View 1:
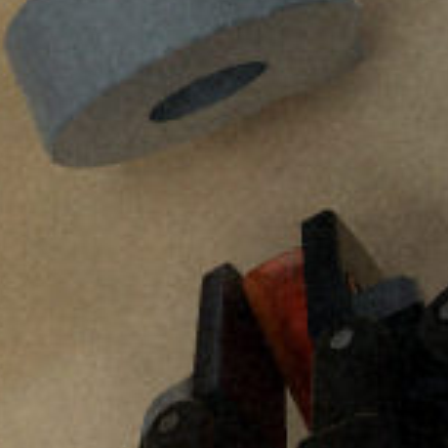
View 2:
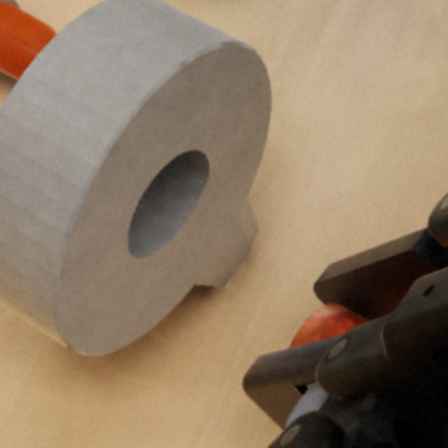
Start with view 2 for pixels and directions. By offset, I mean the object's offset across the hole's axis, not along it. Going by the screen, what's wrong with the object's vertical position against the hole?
It's low
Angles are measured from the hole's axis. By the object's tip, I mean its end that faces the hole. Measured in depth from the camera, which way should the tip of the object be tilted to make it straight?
Toward the camera
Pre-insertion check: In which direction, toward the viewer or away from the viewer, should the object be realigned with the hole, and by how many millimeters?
Toward the viewer, 10.4 mm
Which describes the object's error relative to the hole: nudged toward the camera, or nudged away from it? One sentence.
It's nudged away from the camera.
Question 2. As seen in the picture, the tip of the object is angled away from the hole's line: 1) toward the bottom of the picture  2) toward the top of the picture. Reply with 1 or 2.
1
